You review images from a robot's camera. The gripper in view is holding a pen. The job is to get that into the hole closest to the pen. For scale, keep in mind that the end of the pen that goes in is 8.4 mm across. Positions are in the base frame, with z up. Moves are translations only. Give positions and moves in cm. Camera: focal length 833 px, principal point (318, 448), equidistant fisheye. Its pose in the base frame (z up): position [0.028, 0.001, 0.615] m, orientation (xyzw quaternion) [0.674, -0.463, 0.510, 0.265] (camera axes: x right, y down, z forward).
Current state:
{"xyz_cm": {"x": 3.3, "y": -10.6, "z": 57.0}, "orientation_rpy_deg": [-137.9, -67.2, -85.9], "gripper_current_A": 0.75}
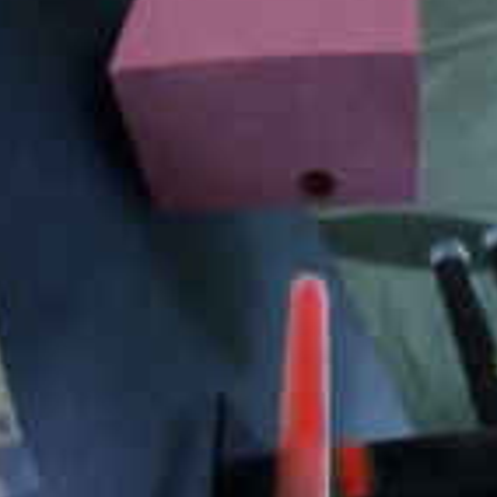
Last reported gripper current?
0.75 A
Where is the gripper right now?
{"x": 3.3, "y": -10.6, "z": 57.0}
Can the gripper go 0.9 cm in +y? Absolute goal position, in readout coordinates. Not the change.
{"x": 3.3, "y": -9.7, "z": 57.0}
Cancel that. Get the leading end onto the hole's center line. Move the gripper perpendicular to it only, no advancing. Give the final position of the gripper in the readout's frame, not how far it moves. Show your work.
Now at {"x": 3.3, "y": -10.6, "z": 57.0}
Move by {"x": 0.0, "y": -0.2, "z": 0.0}
x: 3.3 + 0.0 = 3.3
y: -10.6 - 0.2 = -10.8
z: 57.0 + 0.0 = 57.0
=> {"x": 3.3, "y": -10.8, "z": 57.0}
